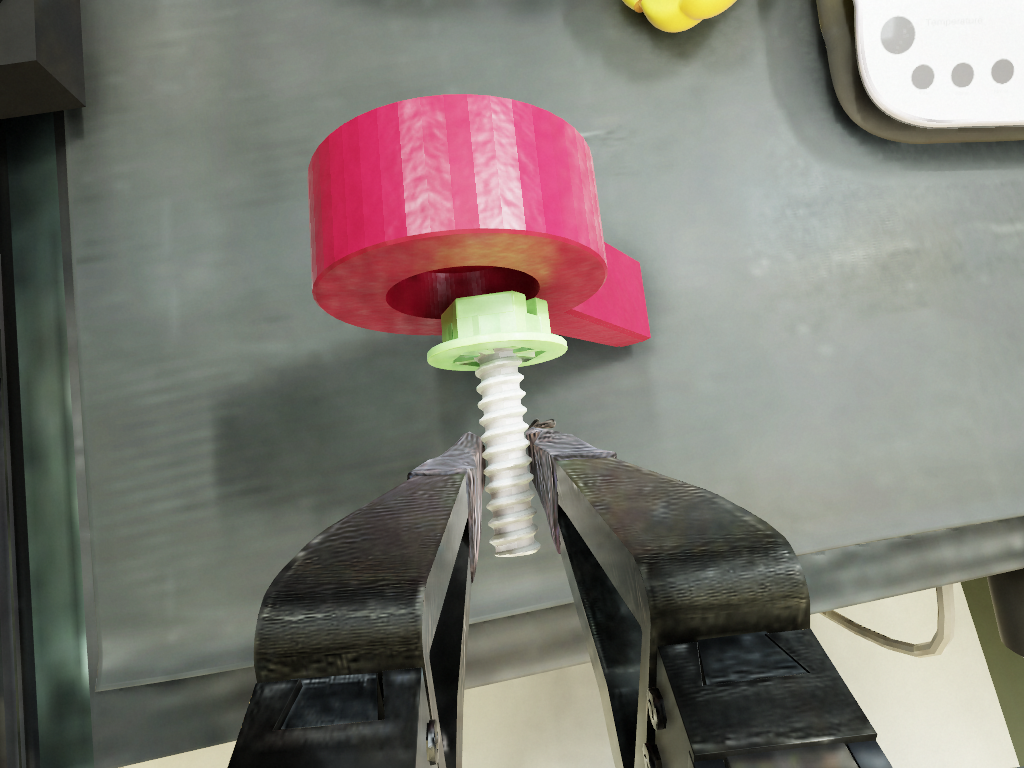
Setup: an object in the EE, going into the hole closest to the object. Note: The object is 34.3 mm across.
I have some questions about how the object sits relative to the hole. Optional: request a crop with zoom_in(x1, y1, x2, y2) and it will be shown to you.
zoom_in(270, 210, 710, 650)
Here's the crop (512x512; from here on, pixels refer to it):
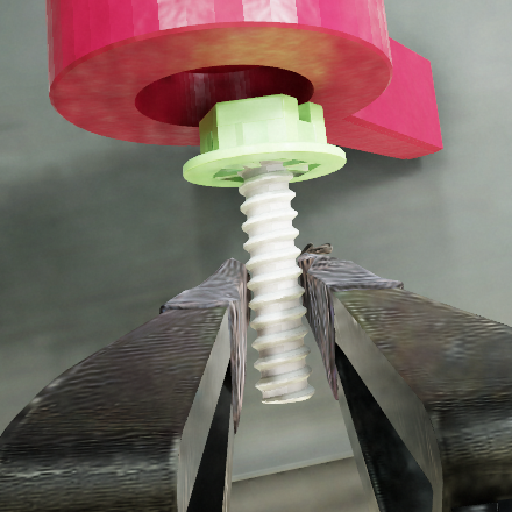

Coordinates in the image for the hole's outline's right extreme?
[313, 91]

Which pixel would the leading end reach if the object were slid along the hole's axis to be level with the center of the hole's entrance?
[258, 101]

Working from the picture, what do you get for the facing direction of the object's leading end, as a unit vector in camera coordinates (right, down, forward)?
[-0.09, -0.98, 0.15]

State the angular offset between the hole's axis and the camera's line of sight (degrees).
71

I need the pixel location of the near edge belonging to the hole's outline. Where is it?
[219, 65]

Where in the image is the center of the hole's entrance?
[225, 99]

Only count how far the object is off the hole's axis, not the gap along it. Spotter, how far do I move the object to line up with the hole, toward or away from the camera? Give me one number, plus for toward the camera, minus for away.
+2.8 mm

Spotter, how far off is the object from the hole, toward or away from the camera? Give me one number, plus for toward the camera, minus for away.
-2.8 mm

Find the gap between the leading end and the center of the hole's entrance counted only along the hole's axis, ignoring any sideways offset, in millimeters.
2.7

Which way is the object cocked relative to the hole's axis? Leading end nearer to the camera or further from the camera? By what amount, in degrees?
2 deg nearer

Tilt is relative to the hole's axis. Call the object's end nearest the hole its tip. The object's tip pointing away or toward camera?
toward

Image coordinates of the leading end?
[259, 113]

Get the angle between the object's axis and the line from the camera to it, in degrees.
74

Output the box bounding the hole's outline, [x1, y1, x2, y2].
[135, 64, 313, 127]

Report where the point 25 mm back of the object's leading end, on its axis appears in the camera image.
[270, 228]

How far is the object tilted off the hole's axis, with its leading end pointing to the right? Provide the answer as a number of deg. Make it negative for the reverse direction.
0

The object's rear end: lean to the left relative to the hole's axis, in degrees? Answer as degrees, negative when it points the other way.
0
